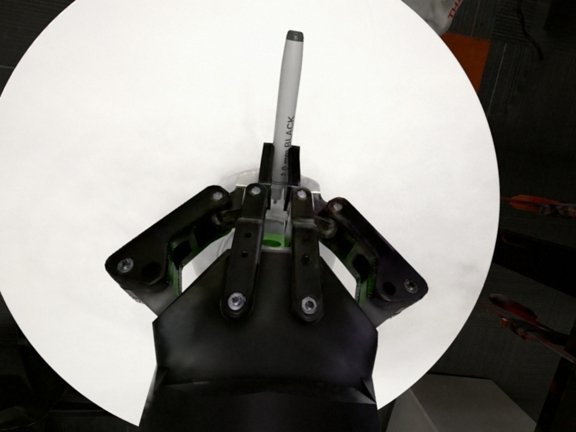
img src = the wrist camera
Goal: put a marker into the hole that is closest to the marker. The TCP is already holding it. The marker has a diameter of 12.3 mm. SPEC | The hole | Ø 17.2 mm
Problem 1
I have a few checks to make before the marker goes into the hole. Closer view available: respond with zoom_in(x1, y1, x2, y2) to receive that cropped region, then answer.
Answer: zoom_in(210, 140, 340, 270)
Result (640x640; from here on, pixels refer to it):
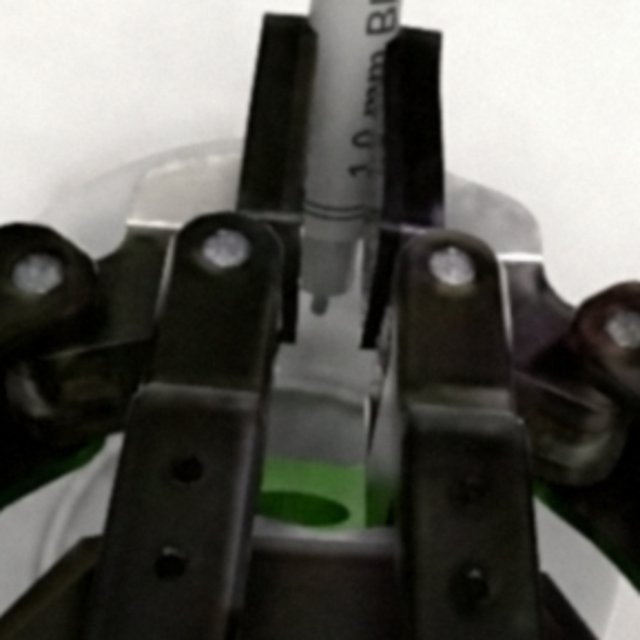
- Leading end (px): (318, 314)
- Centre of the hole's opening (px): (294, 508)
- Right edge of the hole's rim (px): (351, 514)
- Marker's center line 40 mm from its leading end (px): (349, 62)
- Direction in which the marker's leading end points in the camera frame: [-0.13, 0.78, 0.62]
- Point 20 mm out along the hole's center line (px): (310, 380)
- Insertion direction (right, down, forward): [-0.13, 0.97, 0.19]
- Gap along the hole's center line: 30.0 mm
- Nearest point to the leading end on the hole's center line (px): (318, 314)
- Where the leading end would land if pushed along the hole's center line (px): (294, 507)

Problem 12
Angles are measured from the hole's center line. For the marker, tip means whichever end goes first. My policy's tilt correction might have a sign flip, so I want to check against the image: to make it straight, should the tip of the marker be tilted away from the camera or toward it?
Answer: The tip should be tilted toward the camera.

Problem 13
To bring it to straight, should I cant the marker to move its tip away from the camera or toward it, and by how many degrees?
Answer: Tip toward the camera, 27°
